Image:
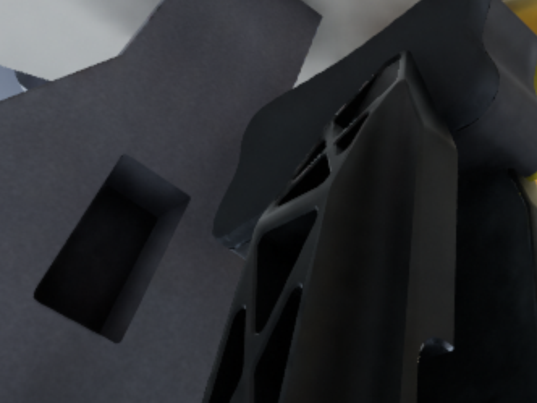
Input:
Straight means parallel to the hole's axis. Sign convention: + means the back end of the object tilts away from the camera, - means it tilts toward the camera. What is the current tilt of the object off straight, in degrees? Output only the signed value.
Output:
+11

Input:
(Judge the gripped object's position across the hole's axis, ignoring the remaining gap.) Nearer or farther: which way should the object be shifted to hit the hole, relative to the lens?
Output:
Nearer

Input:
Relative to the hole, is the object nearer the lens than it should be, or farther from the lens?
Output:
Farther

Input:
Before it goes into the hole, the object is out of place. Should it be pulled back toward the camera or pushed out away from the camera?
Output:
Pulled back
